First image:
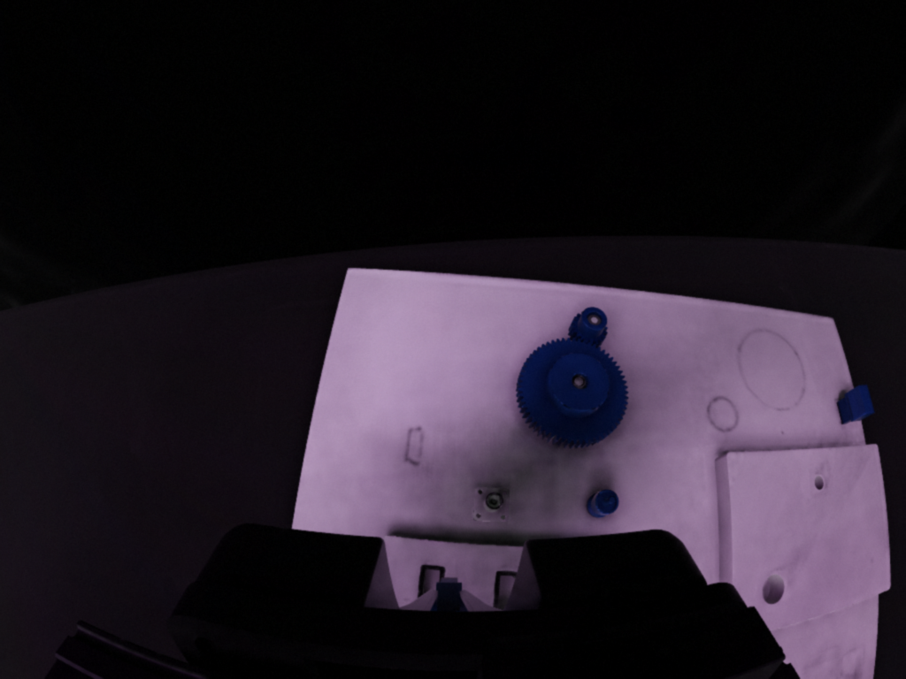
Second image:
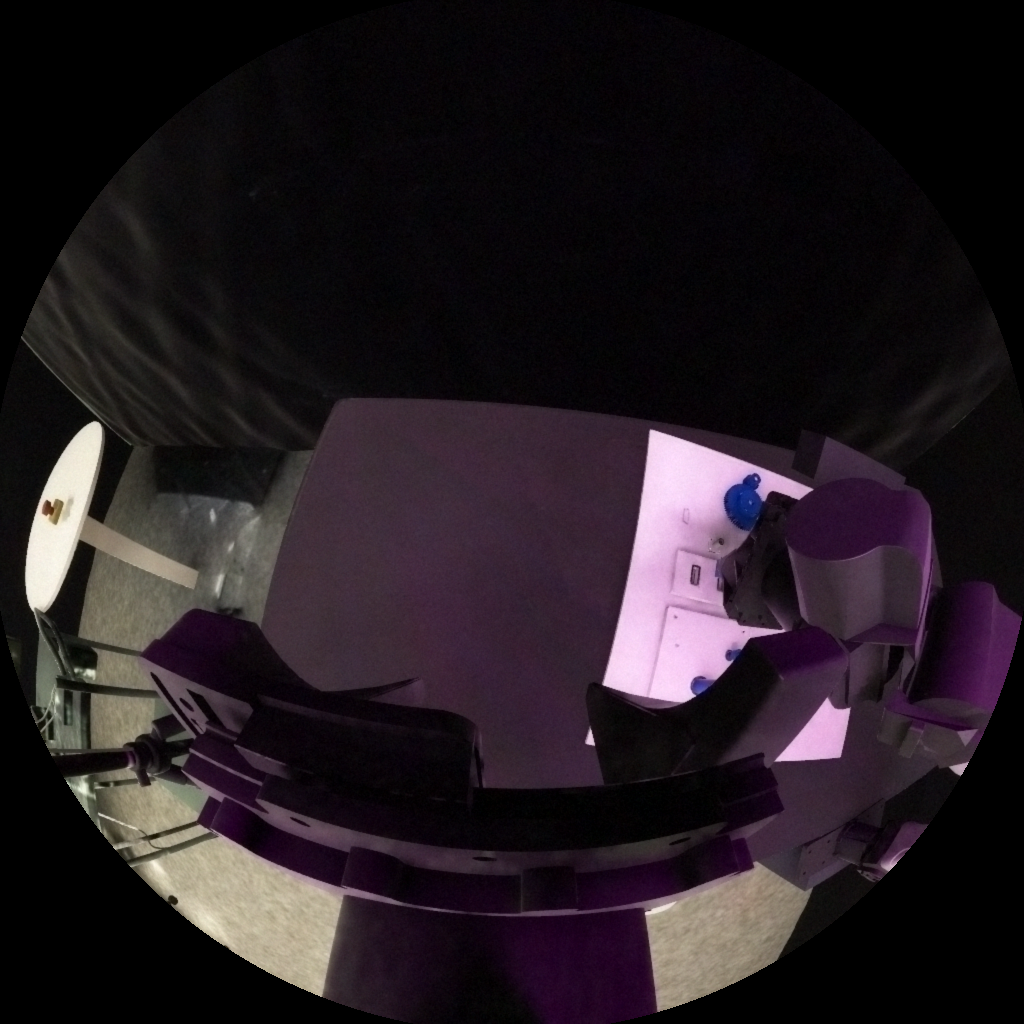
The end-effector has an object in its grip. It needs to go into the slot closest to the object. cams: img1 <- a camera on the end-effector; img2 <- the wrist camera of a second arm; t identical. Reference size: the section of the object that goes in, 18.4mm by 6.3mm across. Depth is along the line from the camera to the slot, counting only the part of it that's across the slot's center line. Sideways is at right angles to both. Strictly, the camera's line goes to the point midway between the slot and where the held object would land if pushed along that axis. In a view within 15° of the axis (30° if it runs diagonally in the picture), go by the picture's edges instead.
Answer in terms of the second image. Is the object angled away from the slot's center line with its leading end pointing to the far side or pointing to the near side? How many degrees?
Unclear from this view: probably between 9.0° to the near side and 19.0° to the far side. I'd look again from closer, or from another side.

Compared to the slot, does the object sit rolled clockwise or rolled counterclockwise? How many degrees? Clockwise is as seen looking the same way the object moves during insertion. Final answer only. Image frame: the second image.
Counterclockwise, 4.3°

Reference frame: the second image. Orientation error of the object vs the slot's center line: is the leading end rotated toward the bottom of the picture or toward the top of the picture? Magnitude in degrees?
Hard to tell from this view: somewhere between 20.0° up and 9.0° down. A closer look or another angle would help.

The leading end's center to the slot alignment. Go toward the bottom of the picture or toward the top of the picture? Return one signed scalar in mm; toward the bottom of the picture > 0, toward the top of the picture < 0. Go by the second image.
-6

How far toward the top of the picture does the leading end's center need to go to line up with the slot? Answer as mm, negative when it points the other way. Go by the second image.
6

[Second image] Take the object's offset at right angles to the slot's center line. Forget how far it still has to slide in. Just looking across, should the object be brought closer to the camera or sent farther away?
closer

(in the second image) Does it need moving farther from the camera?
No.
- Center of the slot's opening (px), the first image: [430, 589]
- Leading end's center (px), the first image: [449, 599]
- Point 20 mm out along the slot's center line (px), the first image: [428, 592]
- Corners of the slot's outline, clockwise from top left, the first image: [424, 568], [440, 570], [436, 609], [420, 607]
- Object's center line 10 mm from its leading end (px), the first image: [448, 607]
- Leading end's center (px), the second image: [718, 568]
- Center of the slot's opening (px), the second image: [695, 575]
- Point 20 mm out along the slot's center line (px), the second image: [703, 570]
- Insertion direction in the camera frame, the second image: [0.01, 0.40, 0.92]
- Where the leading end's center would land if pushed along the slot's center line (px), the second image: [702, 577]
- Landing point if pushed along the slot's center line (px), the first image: [450, 591]
